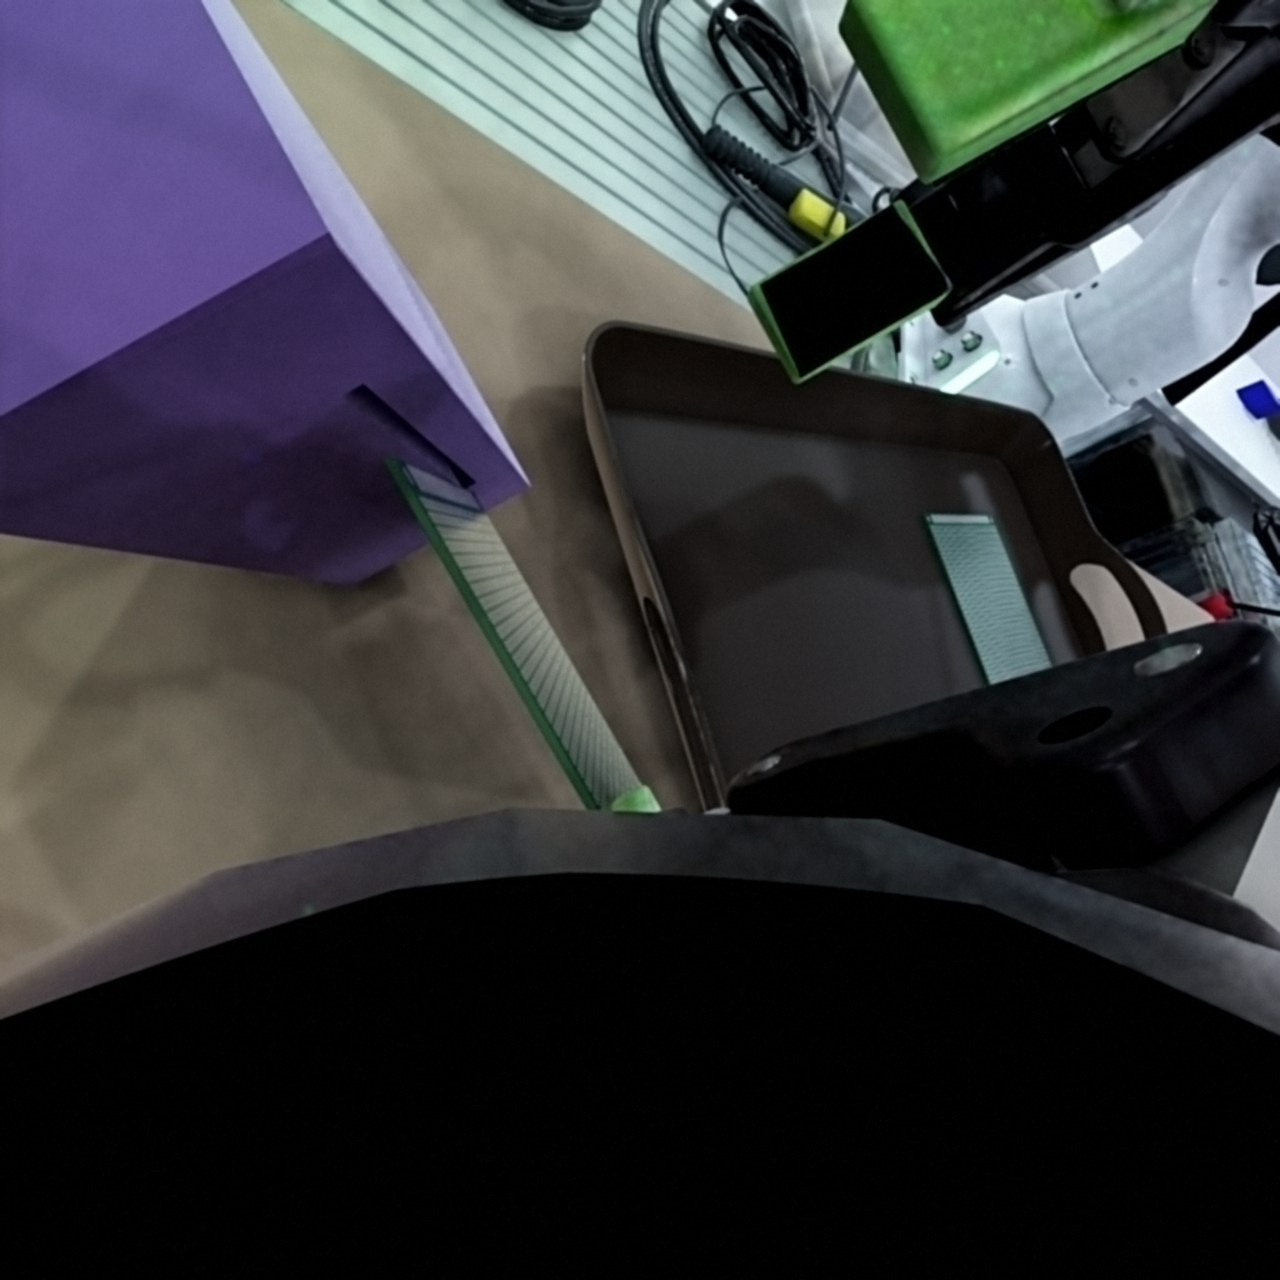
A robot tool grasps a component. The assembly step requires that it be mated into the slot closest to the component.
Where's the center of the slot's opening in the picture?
(425, 450)
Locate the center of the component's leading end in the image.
(439, 479)
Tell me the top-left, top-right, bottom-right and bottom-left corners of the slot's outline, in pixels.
(340, 396), (363, 383), (476, 482), (463, 490)
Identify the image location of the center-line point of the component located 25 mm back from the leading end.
(504, 592)
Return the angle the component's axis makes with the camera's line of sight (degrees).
81
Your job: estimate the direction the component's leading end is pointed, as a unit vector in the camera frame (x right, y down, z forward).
[-0.49, -0.87, -0.11]
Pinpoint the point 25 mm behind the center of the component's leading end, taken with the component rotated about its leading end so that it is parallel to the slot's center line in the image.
(501, 592)
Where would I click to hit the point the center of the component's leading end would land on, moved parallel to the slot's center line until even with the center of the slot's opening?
(428, 459)
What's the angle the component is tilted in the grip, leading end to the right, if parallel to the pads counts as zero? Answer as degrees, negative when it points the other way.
0
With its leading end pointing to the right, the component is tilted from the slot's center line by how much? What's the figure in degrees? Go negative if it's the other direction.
-1
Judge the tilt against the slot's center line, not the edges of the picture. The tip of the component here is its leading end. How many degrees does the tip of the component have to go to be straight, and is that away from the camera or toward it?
6°, away from the camera
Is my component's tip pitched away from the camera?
No.
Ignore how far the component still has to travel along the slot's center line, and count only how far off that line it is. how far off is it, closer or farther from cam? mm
farther, 6 mm
